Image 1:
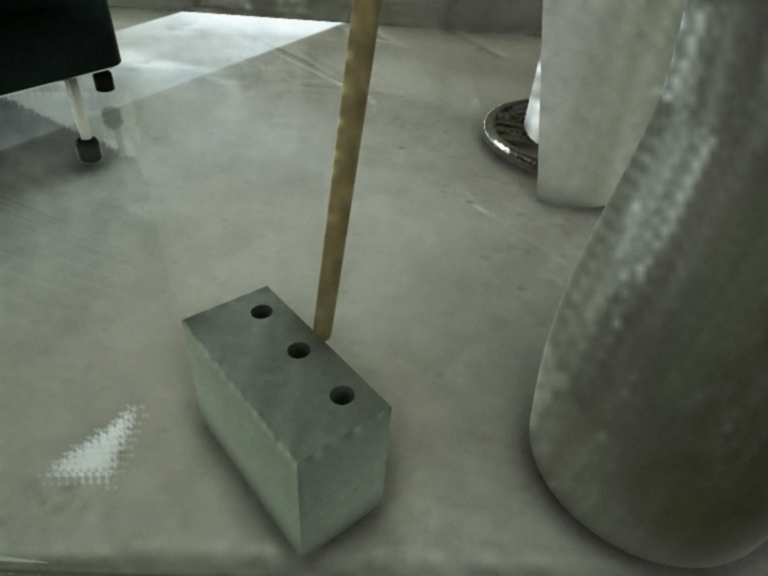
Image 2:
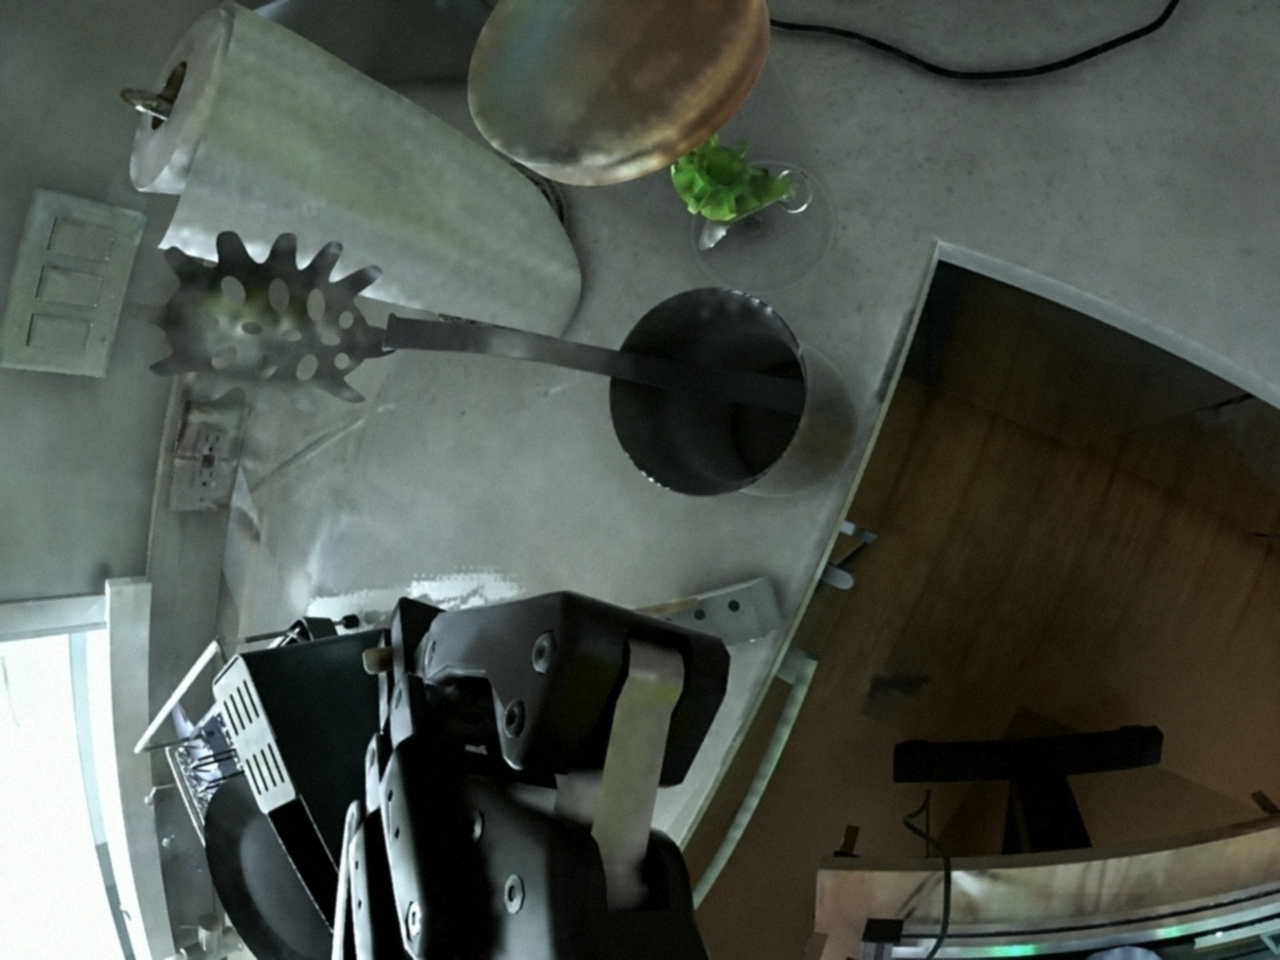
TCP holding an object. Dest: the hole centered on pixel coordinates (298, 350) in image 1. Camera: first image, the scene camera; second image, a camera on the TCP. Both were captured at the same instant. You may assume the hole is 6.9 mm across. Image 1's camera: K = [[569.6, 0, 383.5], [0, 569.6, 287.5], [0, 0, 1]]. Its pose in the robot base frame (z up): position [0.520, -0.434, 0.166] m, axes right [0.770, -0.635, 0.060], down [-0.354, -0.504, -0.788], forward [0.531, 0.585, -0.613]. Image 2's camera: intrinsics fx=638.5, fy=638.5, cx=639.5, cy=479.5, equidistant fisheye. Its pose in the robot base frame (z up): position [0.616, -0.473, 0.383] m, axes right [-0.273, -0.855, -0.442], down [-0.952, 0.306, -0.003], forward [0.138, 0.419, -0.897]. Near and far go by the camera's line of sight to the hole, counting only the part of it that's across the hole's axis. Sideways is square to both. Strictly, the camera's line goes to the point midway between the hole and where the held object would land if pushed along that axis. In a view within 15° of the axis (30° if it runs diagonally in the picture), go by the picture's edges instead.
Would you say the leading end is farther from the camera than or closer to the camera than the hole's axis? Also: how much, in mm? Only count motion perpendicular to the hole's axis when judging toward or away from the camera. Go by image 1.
Farther, 5 mm
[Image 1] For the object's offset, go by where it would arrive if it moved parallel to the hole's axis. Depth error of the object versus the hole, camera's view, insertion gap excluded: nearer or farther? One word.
farther
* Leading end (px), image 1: (321, 336)
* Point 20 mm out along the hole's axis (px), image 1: (296, 297)
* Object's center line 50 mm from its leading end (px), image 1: (341, 190)
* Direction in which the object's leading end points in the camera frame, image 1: [-0.17, 0.78, 0.60]
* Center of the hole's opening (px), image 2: (699, 614)
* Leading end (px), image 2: (694, 601)
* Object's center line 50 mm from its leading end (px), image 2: (661, 608)
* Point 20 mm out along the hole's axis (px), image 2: (686, 621)
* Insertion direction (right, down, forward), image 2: [0.44, 0.00, 0.90]
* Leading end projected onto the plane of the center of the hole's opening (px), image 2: (695, 600)
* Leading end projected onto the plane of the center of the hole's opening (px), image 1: (321, 338)
